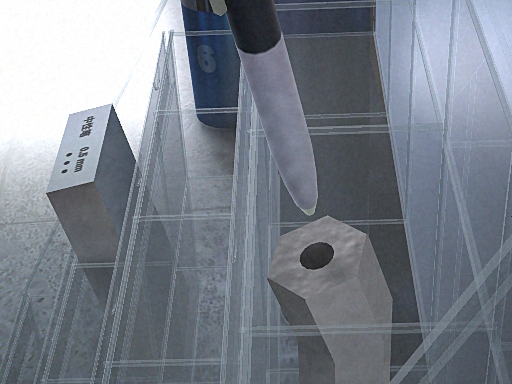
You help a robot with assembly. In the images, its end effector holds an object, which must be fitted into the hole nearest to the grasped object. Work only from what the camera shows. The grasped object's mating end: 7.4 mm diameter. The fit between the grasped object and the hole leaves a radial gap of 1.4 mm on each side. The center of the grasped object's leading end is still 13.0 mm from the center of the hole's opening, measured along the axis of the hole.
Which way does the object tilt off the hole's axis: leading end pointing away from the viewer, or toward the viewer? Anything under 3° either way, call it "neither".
away
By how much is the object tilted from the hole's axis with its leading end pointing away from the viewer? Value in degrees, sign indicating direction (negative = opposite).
13.5
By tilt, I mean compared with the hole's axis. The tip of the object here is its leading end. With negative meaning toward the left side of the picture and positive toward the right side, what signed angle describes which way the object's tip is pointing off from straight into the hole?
-3.8°
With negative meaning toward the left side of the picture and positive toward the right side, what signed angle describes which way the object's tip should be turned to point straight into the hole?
+3.8°
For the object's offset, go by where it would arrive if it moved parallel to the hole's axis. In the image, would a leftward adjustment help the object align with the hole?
Yes
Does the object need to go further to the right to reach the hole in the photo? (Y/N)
N
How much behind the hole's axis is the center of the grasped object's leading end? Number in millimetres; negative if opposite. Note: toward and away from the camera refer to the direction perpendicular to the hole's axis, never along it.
4.1
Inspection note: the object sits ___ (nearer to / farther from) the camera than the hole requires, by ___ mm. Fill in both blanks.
Farther from, 4.1 mm
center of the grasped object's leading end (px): [309, 211]
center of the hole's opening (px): [316, 255]
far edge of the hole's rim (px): [311, 244]
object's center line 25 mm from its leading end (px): [295, 160]
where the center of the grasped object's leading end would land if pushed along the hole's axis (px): [322, 241]
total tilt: 14.0°
